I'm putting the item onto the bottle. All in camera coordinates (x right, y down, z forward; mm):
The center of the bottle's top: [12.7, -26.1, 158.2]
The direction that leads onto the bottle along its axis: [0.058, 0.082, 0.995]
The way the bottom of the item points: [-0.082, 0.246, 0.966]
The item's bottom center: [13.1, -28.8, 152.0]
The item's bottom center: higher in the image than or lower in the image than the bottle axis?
Higher

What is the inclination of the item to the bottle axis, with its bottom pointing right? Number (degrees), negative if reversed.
-8

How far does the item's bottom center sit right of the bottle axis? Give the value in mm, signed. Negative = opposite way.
1

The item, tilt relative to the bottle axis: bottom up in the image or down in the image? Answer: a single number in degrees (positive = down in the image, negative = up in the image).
10
